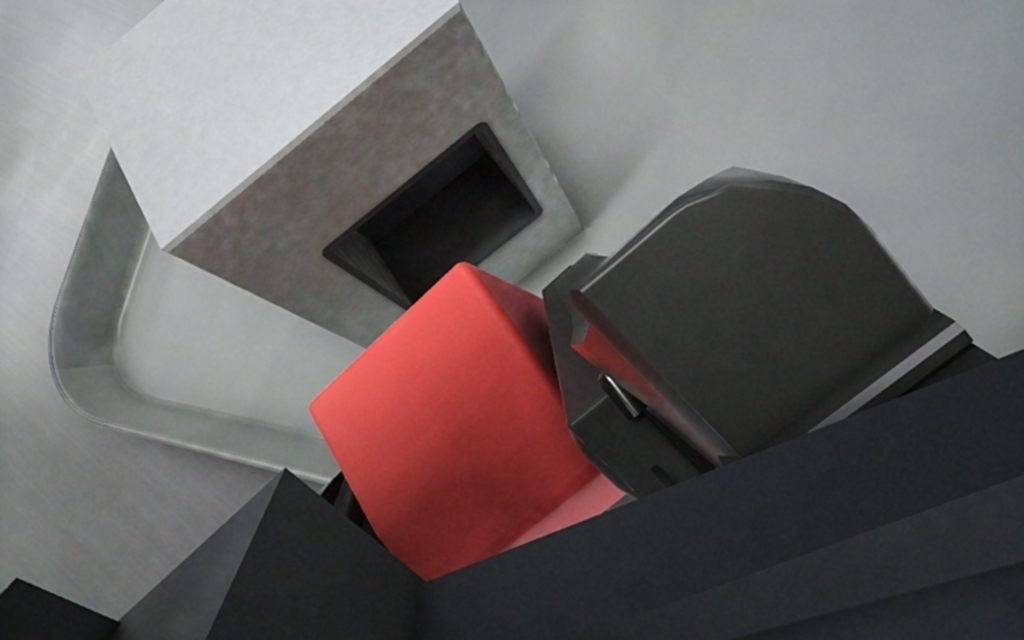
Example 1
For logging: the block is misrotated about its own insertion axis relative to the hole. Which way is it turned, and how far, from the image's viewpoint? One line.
counterclockwise 9 degrees

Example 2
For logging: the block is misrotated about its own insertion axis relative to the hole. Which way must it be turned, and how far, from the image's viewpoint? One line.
clockwise 9 degrees

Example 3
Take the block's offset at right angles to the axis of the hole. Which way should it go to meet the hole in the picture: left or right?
Right

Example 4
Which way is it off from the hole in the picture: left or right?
Left

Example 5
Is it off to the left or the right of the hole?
left

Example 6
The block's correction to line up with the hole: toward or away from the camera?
Away

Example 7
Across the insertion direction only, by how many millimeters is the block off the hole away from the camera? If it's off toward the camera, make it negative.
-14.6 mm

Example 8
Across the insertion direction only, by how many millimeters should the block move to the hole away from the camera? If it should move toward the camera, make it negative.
+14.6 mm
